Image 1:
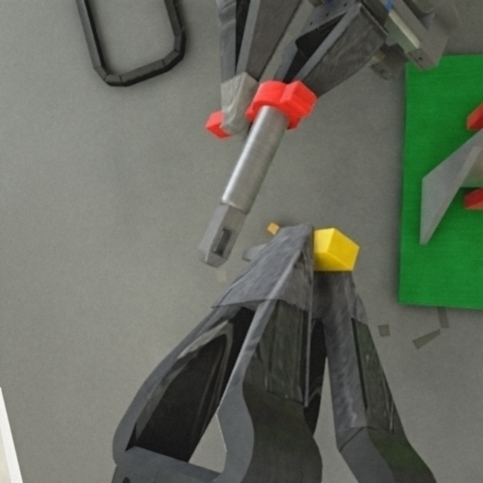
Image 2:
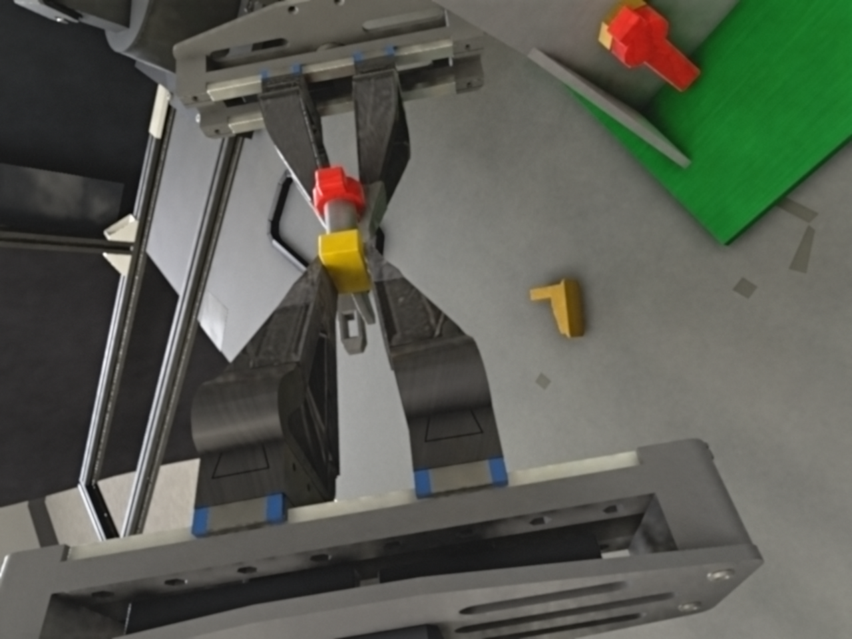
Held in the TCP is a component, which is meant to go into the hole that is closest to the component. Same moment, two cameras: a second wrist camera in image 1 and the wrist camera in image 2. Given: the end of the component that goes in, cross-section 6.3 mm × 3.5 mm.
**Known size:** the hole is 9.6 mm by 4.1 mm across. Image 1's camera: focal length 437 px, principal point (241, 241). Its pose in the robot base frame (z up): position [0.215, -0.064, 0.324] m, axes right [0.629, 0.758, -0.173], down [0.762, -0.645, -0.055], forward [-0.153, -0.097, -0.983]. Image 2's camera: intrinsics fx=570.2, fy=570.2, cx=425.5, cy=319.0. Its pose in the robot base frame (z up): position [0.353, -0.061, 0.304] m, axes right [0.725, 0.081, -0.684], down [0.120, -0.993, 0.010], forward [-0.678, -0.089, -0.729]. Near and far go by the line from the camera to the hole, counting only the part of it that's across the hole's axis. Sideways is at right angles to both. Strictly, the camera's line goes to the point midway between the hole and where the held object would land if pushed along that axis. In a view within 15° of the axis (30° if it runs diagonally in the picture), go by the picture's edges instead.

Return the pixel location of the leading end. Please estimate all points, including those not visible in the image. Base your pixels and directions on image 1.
(245, 255)
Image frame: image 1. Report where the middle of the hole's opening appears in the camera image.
(224, 241)
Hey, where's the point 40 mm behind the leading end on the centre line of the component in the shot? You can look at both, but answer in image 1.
(323, 250)
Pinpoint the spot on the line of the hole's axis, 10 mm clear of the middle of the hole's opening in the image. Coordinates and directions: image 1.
(238, 243)
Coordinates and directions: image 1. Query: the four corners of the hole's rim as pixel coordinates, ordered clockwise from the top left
(225, 226), (234, 232), (223, 256), (214, 251)
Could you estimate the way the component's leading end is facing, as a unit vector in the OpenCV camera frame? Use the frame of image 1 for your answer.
[-0.57, 0.06, 0.82]
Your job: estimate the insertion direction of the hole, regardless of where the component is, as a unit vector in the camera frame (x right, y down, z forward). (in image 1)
[-0.52, -0.07, 0.85]
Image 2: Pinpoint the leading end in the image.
(371, 320)
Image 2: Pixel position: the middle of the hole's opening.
(349, 324)
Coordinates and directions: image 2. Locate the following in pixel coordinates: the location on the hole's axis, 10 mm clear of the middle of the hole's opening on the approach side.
(343, 314)
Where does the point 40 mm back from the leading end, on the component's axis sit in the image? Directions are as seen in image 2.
(345, 257)
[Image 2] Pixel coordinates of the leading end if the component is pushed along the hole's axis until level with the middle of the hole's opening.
(372, 323)
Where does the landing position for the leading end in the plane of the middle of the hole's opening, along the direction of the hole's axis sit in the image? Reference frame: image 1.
(241, 254)
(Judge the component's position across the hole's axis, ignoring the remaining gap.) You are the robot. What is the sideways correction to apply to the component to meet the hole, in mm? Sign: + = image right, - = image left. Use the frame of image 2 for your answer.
-7.6 mm
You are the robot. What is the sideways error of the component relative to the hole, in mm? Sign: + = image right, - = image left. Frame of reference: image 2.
+7.6 mm
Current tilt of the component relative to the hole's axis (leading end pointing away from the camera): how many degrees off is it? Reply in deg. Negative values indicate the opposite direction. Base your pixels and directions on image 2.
-8
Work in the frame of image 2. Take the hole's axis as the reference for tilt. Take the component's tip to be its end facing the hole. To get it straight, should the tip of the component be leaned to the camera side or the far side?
Lean it 8° to the far side.
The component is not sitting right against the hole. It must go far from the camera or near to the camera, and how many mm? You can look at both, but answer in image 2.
Far from the camera, by 4.6 mm.
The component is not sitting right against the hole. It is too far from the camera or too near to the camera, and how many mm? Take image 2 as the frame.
Too near to the camera, by 4.6 mm.
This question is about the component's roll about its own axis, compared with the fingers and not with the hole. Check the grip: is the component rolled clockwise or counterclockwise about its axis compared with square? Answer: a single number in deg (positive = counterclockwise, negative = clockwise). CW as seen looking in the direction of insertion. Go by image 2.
-3
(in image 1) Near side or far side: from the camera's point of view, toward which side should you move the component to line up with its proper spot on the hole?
Near side
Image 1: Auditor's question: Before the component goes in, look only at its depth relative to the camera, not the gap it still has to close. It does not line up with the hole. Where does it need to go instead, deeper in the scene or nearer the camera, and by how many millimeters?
Nearer the camera, 8.0 mm
